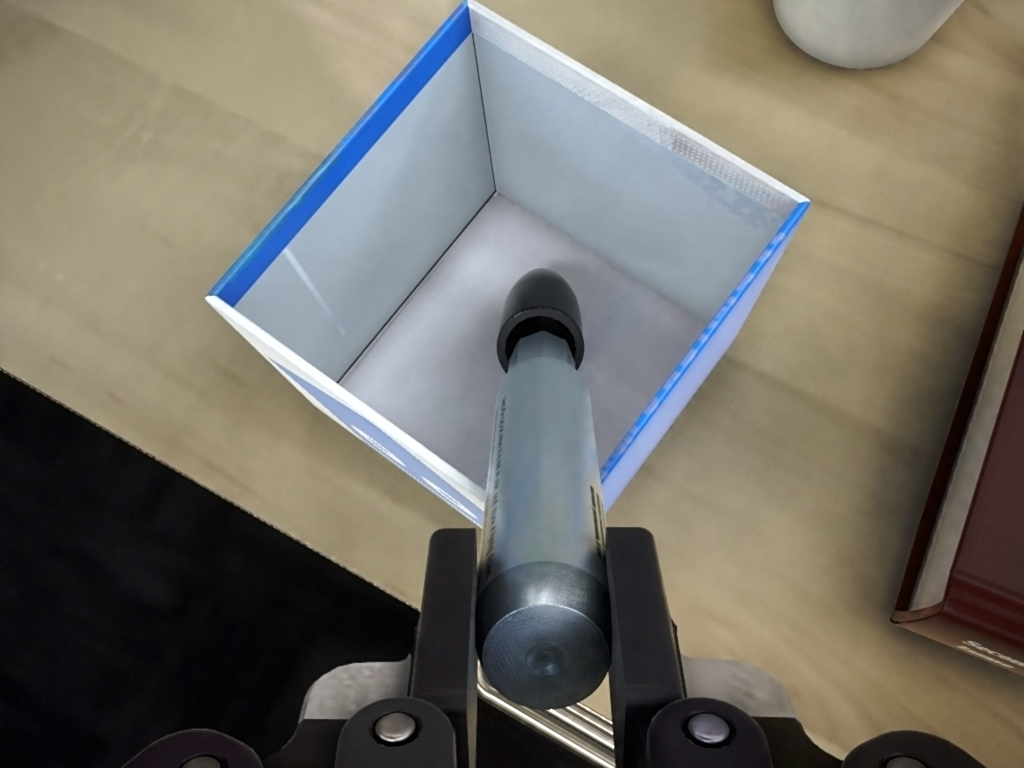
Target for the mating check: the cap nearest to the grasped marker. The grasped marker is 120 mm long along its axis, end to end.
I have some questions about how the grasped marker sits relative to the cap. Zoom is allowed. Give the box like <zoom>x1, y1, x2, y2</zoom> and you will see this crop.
<zoom>460, 270, 700, 510</zoom>
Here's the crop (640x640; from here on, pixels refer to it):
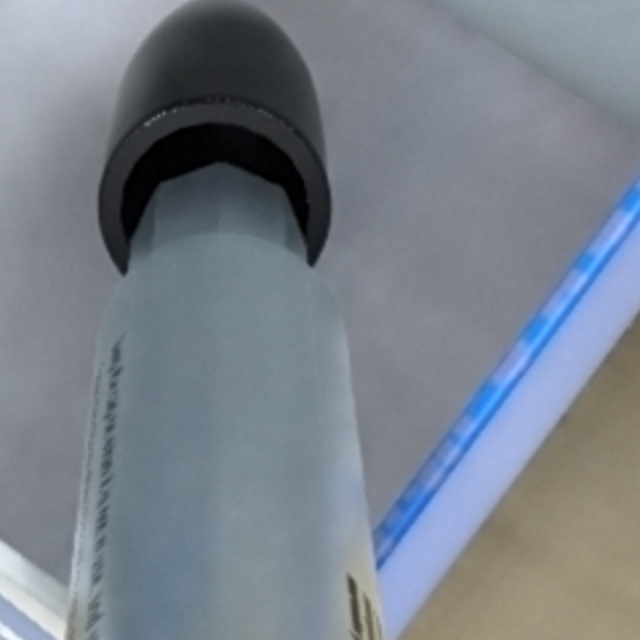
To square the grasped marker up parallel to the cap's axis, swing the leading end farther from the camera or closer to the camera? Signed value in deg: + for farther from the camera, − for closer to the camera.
-1
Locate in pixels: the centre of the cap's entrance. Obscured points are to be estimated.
(214, 211)
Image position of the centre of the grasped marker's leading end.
(218, 245)
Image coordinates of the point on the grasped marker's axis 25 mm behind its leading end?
(218, 346)
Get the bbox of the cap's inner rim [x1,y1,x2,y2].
[120, 121, 309, 298]
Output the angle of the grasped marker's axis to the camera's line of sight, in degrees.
20
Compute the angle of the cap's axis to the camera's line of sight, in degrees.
20
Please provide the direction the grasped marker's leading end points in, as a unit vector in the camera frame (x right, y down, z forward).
[0.03, -0.37, 0.93]
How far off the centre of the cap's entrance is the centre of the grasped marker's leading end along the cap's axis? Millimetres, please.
1.6 mm
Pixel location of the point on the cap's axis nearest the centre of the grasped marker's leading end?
(214, 217)
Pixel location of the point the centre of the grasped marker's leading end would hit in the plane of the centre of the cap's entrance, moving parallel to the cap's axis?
(218, 238)
